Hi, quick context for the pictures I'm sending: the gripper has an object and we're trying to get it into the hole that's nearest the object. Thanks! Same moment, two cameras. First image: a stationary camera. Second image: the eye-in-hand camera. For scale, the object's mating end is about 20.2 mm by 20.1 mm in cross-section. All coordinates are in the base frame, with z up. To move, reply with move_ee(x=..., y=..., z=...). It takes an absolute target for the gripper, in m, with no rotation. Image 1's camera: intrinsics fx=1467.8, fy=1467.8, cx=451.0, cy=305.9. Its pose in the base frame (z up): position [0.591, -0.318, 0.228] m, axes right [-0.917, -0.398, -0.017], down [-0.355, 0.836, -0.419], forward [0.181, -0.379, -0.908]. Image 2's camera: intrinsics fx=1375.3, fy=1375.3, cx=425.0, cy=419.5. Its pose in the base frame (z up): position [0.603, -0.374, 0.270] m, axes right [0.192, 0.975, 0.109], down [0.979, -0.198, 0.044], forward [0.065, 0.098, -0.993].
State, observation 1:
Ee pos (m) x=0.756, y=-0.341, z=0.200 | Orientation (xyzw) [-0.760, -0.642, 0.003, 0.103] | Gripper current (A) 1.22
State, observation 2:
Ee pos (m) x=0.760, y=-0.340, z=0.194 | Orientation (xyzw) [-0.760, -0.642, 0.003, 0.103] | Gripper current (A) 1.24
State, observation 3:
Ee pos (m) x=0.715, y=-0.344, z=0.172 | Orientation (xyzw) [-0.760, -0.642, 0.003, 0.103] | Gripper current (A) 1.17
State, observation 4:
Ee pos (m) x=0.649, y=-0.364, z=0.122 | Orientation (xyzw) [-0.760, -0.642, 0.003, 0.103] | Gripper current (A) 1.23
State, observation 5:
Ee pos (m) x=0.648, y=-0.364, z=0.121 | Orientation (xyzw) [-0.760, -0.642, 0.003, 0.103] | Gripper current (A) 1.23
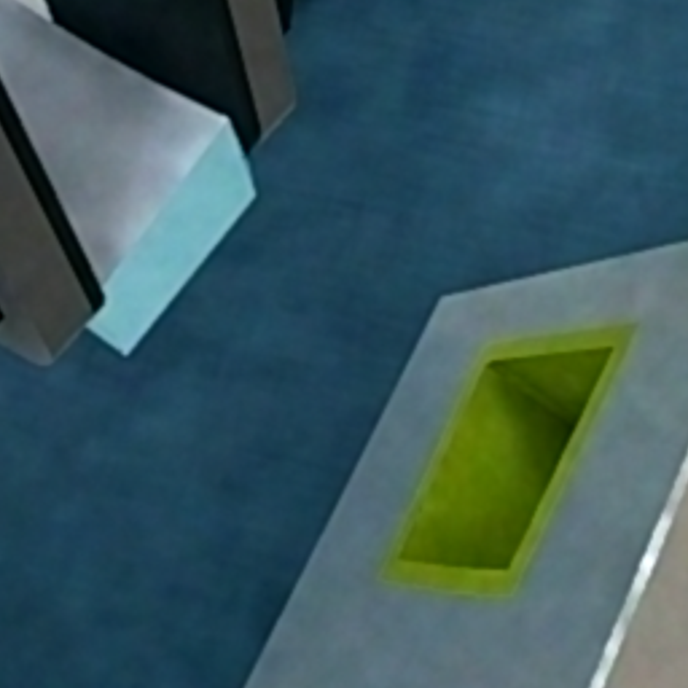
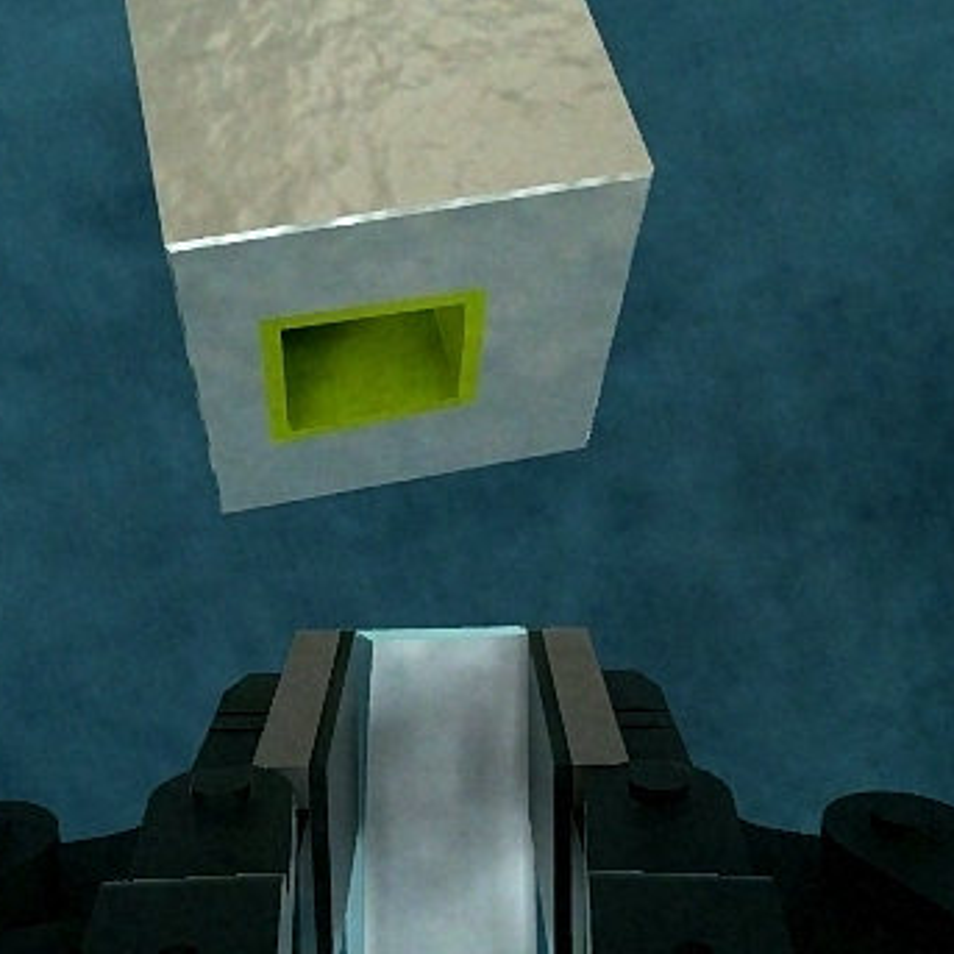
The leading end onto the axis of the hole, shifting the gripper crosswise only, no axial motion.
move_ee(x=0.648, y=-0.364, z=0.121)
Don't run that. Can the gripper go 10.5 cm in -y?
move_ee(x=0.648, y=-0.469, z=0.121)
